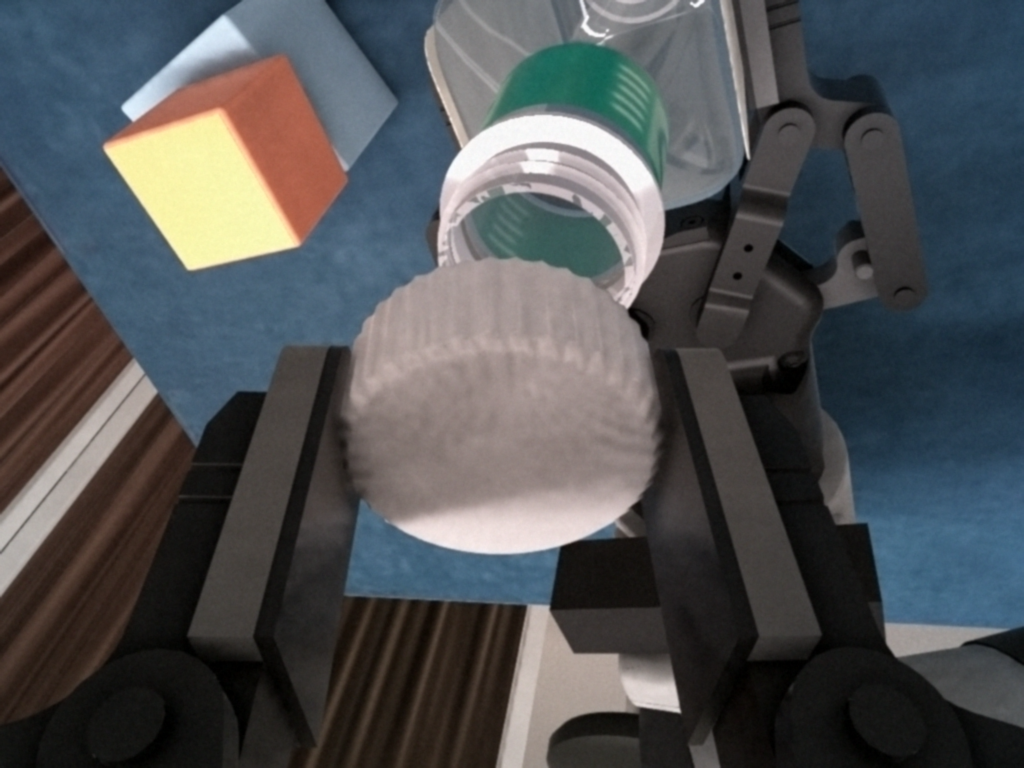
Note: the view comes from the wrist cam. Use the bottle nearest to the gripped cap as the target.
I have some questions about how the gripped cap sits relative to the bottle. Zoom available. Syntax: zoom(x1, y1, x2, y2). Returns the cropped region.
zoom(160, 20, 750, 610)
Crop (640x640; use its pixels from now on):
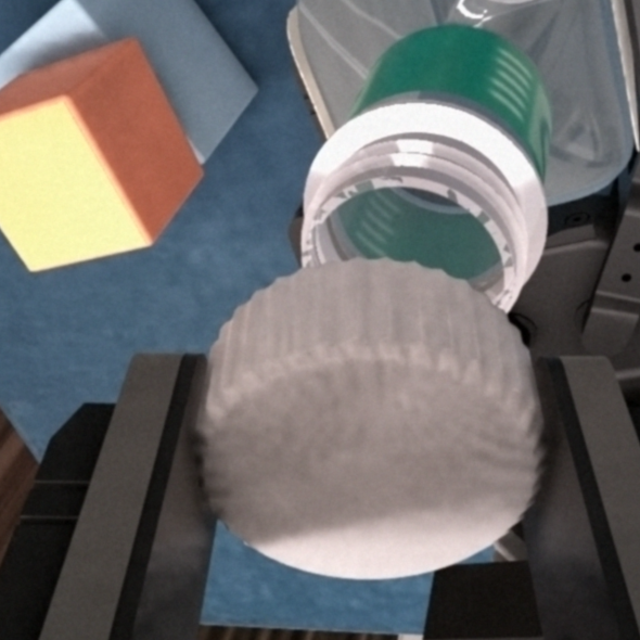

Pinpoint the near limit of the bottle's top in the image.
(434, 181)

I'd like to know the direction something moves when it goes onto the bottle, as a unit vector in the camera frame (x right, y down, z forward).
[0.19, -0.67, 0.72]

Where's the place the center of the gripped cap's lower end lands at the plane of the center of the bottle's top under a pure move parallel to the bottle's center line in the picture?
(408, 261)

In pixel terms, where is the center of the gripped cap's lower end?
(369, 391)

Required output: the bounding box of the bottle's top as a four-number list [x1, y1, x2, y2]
[301, 177, 515, 358]

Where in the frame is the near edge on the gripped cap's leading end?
(408, 257)

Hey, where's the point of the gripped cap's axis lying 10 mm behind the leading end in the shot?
(369, 455)

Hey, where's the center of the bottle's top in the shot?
(406, 276)

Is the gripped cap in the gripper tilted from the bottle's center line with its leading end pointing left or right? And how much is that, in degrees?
left, 11°

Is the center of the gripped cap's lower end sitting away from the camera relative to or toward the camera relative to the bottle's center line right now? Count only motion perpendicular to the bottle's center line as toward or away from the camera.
toward

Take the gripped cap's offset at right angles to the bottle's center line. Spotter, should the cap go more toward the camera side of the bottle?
No
